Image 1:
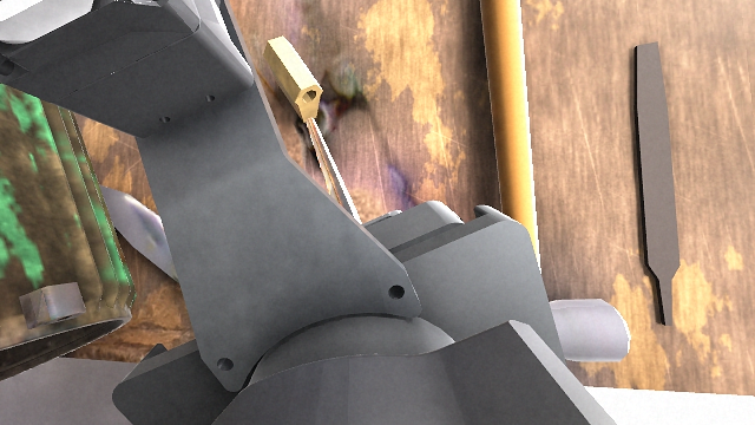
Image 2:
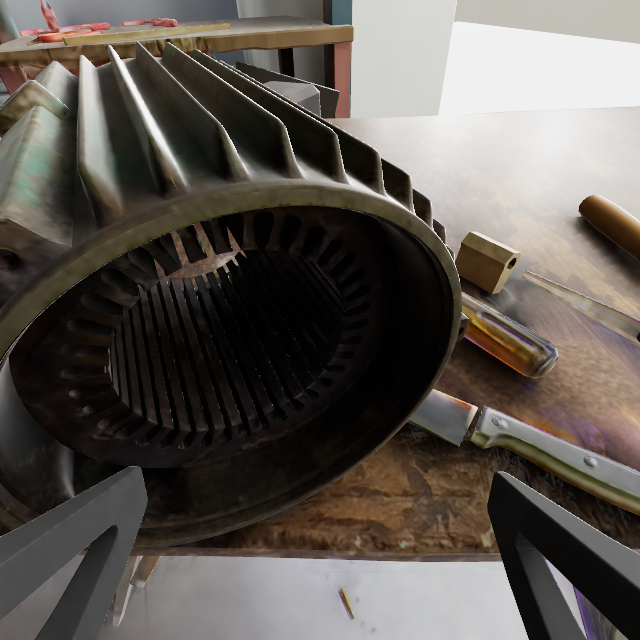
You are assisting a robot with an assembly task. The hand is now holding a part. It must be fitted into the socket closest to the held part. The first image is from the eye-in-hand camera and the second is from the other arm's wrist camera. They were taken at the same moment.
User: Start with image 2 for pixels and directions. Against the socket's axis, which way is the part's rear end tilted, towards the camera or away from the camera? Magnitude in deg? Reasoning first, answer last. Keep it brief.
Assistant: If it were straight, the part would be seen about 71° from end-on
It's seen about 57° from end-on
Its rear end leans 71 - 57 = 14° towards the camera, so its leading end points away from the camera
Answer: Towards, 14 deg

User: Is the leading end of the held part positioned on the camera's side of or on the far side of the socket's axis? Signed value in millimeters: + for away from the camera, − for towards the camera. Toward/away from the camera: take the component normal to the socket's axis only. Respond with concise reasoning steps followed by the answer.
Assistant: Image 2: leading end at (525,274), socket at (511,264)
Image 1: leading end at (310,120), socket at (309,96)
Let g be the gap along the axis, d the offset away from image 2's camera, and s the offset downward in image 2
s ≈ 2.2 mm
In image 2 it looks 12.4 mm out along the axis: 0.93 g + 0.37 d = 12.4
In image 1 it looks -8.7 mm across the axis (right is positive): 0.82 d - 0.57 s = -8.7
Solving: g = 16.9 mm, d = -9.1 mm
Answer: -9.1
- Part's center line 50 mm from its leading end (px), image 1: (334,184)
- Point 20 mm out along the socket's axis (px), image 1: (324,118)
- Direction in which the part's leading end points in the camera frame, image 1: [-0.38, -0.89, 0.26]
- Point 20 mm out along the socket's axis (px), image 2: (534,275)
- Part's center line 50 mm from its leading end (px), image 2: (586,305)
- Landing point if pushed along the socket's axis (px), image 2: (506,264)
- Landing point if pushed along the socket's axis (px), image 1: (297,101)
